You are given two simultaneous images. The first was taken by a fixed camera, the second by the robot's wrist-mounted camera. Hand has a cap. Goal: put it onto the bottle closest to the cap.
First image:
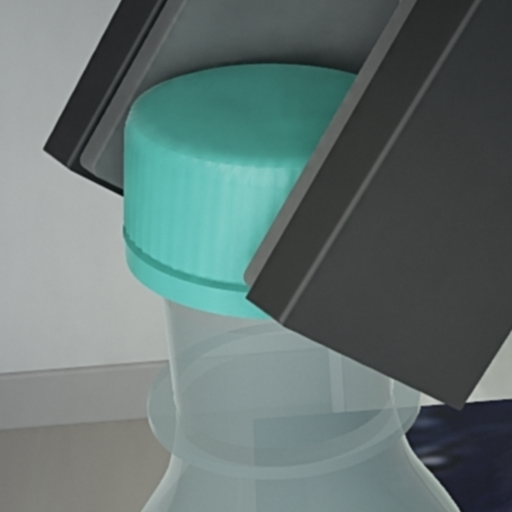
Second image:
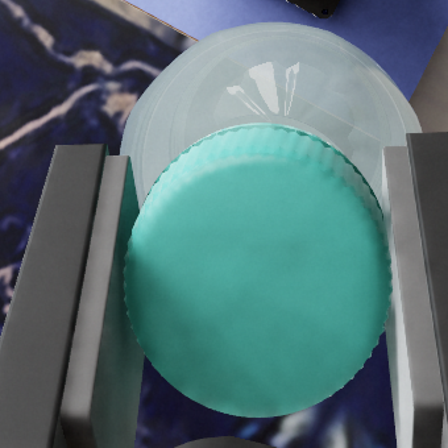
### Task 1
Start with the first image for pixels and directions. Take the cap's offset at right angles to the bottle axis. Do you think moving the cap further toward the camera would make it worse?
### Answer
No
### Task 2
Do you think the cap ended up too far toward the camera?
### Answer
No
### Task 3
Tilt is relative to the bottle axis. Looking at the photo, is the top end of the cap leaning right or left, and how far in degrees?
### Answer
Right, 5°
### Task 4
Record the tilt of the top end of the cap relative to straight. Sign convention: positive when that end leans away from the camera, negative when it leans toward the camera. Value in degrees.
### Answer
3°
